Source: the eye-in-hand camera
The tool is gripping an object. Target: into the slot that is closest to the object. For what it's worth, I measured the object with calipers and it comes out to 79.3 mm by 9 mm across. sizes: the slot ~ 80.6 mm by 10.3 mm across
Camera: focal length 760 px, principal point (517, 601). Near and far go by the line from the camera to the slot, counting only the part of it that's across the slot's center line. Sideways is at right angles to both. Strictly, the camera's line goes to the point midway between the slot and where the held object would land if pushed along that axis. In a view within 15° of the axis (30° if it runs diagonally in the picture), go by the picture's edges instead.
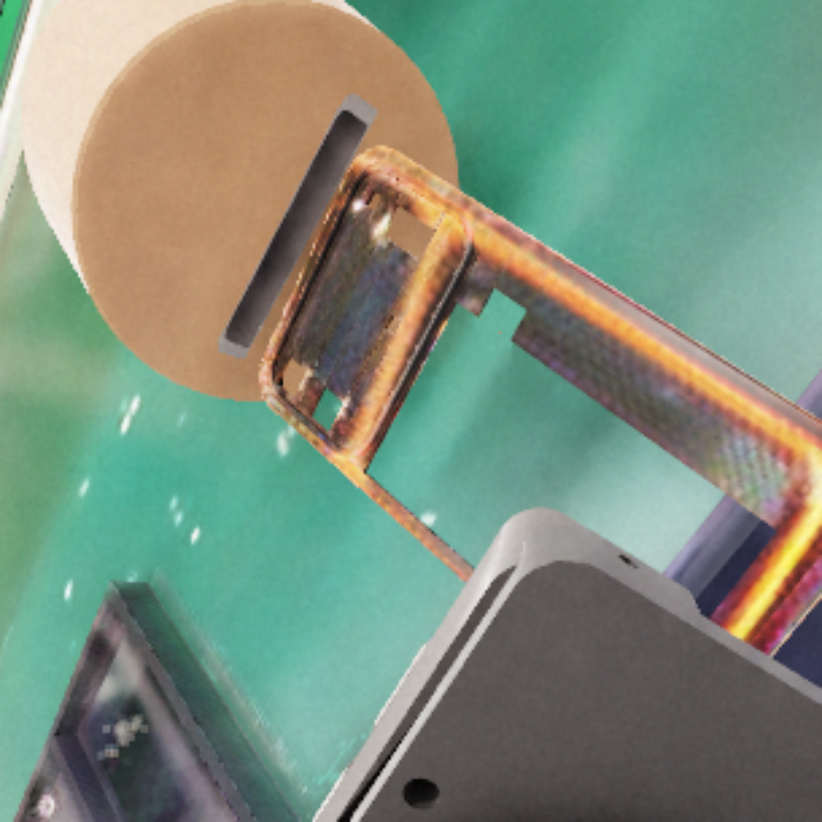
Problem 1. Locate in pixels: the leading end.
(311, 271)
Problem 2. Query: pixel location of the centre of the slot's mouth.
(291, 237)
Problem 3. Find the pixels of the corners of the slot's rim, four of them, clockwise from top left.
(341, 105), (368, 125), (248, 348), (221, 338)
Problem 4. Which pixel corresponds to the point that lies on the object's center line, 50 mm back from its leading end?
(425, 358)
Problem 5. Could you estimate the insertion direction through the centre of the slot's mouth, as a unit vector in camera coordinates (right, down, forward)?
[-0.55, -0.71, 0.44]
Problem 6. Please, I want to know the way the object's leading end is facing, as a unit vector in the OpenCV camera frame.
[-0.70, -0.62, 0.35]
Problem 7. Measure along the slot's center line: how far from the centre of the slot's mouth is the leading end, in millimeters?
29 mm
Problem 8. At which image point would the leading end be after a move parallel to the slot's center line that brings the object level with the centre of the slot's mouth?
(271, 222)
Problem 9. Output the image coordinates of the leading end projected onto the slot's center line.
(331, 285)
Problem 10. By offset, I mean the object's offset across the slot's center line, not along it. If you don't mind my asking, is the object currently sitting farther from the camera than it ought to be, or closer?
closer
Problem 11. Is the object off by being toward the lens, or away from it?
Toward the lens, 8 mm.
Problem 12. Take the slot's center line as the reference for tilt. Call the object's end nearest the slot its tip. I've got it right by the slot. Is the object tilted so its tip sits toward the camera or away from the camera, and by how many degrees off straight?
Tip toward the camera, 6°
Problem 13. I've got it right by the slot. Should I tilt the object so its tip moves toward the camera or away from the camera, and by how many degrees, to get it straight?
Tip away from the camera, 6°
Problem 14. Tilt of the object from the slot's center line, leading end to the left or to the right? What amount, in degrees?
left, 10°
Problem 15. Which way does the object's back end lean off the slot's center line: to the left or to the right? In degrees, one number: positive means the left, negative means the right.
-10
